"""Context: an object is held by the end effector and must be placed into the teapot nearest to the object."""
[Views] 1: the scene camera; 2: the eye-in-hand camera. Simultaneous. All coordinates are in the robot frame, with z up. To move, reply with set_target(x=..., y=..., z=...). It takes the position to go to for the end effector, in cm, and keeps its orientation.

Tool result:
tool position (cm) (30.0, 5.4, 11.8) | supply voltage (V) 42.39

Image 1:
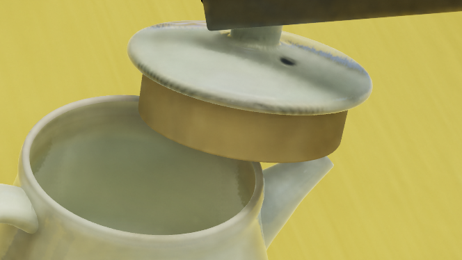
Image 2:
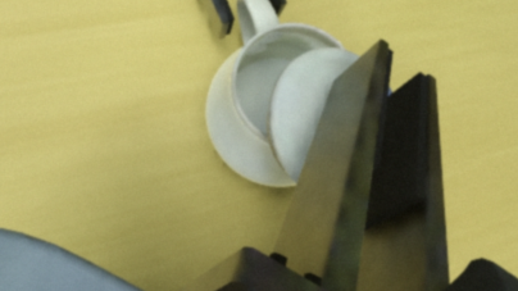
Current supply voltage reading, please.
42.39 V
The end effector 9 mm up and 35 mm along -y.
set_target(x=30.0, y=1.9, z=12.7)
